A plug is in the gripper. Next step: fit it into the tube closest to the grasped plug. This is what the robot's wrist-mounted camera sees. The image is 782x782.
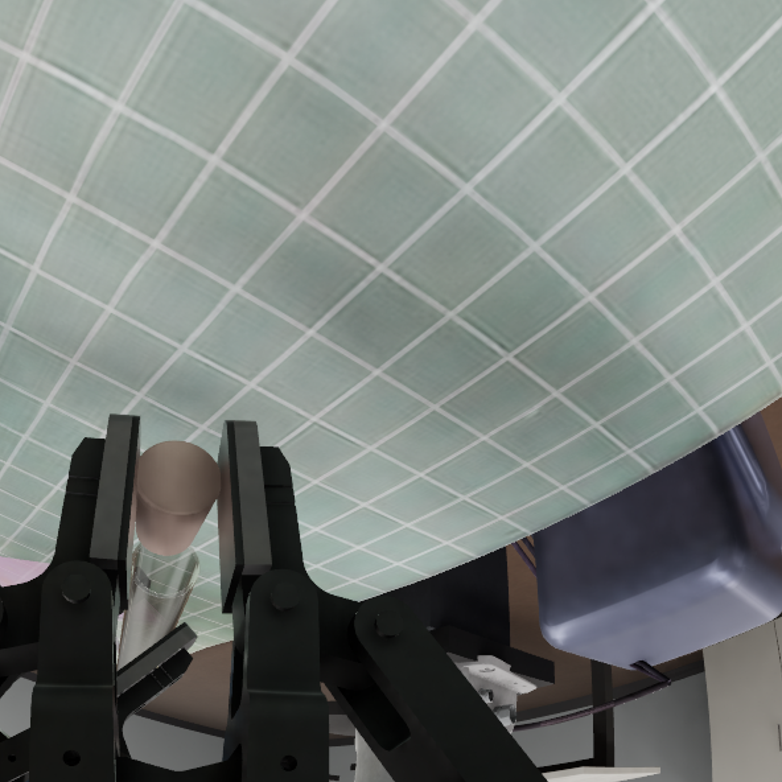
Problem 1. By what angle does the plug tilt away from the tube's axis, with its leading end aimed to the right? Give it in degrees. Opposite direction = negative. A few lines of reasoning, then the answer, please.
Leading end at (165, 529)
20 mm back along its center line: (174, 492)
If it were straight, that would be at (173, 494)
The difference has a component of 0.0 px to the left
At about 4.34 px/mm, that's 0.0 / 4.34 = 0.0 mm
Its tail end leans asin(0.0 / 20) = 0° that way
So: 0
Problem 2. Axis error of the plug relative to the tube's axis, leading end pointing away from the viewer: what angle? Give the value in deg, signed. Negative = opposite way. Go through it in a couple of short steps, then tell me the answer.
Leading end at (165, 529)
20 mm back along its center line: (174, 492)
If it were straight, that would be at (173, 494)
The difference has a component of 2.8 px away from the viewer
At about 3.81 px/mm, that's 2.8 / 3.81 = 0.7 mm
Its tail end leans asin(0.7 / 20) = 2° that way, so its leading end points toward the viewer
So: -2
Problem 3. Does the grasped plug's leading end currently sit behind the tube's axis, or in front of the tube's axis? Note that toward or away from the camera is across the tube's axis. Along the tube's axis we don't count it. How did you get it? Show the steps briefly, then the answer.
Leading end at (165, 529), tube at (165, 564)
Gap along the axis ≈ 13.2 mm
Pushed straight in, it lands at (160, 548)
Its miss has a component of 14.5 px away from the viewer
Scale that way ≈ 3.32 px/mm
Offset = 14.5 / 3.32 = 4.4 mm
So: Behind
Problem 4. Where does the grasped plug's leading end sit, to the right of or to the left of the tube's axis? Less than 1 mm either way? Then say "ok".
Left
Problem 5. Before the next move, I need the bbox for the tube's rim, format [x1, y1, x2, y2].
[134, 536, 196, 593]
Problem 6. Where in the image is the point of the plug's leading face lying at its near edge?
(158, 555)
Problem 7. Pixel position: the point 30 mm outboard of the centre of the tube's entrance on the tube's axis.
(177, 519)
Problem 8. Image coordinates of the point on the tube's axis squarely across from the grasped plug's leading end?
(170, 546)
